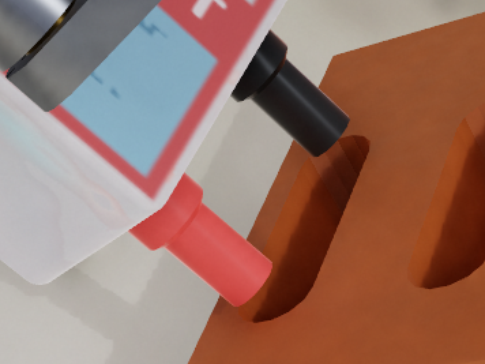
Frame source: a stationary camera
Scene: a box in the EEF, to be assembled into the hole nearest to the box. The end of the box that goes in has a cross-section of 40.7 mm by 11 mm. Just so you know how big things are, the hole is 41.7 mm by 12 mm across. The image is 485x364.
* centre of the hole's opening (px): (306, 223)
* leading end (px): (293, 207)
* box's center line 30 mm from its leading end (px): (133, 66)
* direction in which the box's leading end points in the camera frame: [0.72, 0.60, 0.36]
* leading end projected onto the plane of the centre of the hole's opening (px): (304, 225)

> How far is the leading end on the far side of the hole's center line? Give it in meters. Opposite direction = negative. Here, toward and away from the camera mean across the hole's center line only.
0.000

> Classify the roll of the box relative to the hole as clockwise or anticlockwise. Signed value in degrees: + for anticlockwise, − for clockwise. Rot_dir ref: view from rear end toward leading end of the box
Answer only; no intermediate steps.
-9.1

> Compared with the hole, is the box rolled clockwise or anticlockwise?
clockwise

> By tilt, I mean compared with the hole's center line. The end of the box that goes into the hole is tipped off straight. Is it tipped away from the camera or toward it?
toward

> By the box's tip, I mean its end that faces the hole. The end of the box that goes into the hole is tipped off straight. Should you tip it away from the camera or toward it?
away

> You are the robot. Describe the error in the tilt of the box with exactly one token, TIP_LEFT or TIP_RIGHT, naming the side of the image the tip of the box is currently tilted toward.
TIP_RIGHT

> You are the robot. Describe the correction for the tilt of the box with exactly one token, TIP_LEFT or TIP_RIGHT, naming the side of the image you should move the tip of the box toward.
TIP_LEFT
